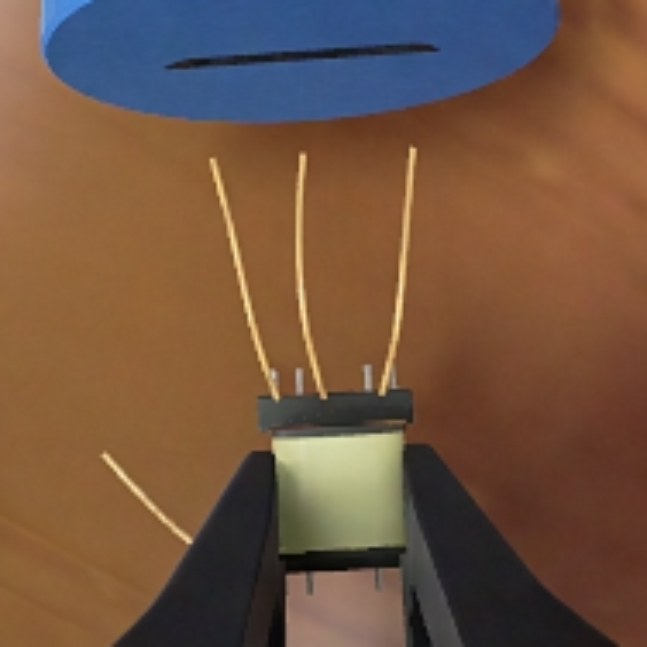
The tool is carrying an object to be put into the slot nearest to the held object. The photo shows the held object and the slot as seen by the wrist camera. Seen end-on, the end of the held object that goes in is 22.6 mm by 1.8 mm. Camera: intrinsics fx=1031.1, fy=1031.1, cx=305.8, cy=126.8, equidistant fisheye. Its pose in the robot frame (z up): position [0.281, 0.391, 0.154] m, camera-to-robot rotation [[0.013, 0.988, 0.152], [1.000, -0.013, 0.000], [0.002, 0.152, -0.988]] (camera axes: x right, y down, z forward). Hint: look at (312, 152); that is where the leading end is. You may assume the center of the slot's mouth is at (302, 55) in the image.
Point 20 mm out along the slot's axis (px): (315, 255)
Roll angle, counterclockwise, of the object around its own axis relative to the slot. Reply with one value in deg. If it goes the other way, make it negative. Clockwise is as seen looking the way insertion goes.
-1
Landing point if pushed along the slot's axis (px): (308, 90)
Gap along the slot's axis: 7.1 mm
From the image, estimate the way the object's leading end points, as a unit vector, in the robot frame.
[-0.92, -0.04, -0.38]
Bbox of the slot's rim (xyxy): [186, 45, 418, 66]
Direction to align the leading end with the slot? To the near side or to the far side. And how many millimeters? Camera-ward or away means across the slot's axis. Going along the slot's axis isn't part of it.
Near side, 12.2 mm
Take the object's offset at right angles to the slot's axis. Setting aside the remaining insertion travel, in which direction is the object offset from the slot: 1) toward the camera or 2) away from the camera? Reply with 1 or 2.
2
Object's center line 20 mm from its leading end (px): (322, 336)
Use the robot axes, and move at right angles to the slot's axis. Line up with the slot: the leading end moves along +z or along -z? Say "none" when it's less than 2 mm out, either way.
+z
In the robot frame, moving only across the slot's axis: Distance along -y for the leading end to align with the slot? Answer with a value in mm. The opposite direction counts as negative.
0.7
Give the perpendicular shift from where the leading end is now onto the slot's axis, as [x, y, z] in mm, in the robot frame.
[-4.8, -0.7, 11.2]
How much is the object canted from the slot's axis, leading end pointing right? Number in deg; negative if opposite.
1
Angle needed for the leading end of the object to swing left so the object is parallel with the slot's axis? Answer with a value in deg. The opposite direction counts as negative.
1
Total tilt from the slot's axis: 1 degree
